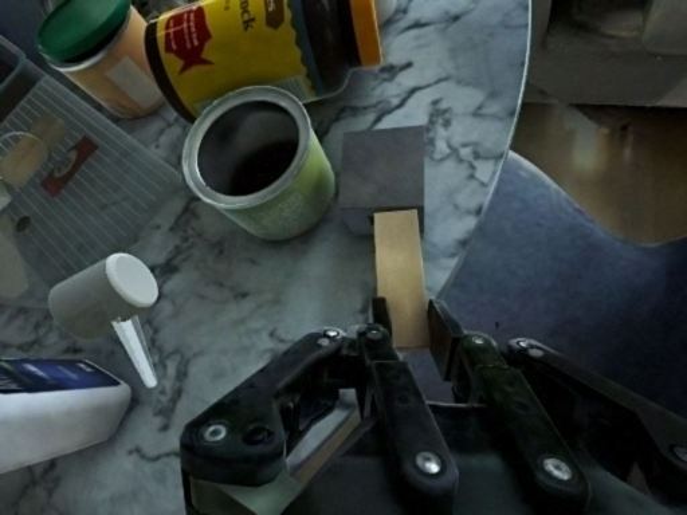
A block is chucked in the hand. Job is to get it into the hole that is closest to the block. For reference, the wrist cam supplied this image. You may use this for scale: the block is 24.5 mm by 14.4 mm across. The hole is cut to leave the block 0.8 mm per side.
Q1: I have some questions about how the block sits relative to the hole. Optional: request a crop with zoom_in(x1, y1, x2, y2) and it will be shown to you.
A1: zoom_in(280, 190, 520, 430)
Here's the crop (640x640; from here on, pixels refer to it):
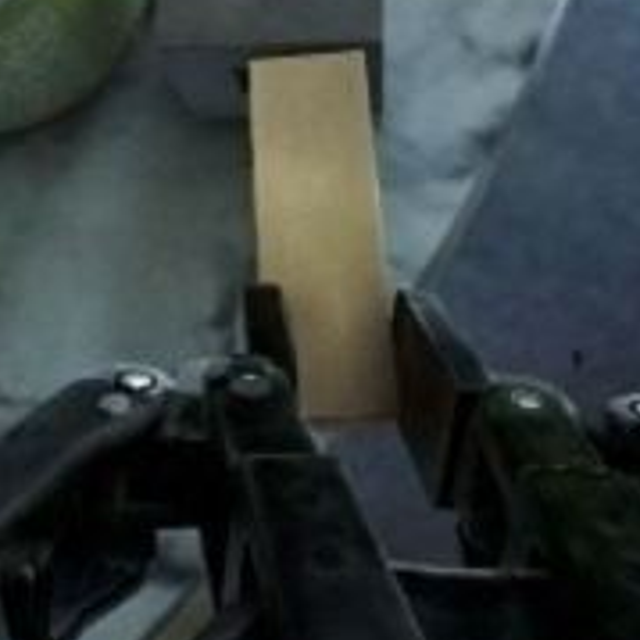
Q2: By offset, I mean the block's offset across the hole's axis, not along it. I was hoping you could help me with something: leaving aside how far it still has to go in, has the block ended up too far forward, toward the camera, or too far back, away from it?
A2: forward
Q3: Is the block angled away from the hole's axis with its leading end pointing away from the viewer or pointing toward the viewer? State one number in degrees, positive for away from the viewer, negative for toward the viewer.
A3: 7
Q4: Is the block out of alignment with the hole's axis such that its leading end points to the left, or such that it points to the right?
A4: Left
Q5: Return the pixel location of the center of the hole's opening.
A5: (290, 79)
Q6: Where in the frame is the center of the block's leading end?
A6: (306, 71)
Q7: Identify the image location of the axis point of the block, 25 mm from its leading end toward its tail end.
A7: (313, 176)
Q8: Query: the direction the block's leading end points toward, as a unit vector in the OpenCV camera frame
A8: [0.00, -0.92, 0.39]
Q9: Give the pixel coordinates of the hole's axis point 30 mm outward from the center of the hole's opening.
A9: (287, 203)
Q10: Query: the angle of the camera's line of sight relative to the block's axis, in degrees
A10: 60
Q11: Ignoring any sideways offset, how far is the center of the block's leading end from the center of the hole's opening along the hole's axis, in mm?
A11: 3.9 mm
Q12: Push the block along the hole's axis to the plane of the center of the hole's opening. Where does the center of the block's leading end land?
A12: (306, 54)
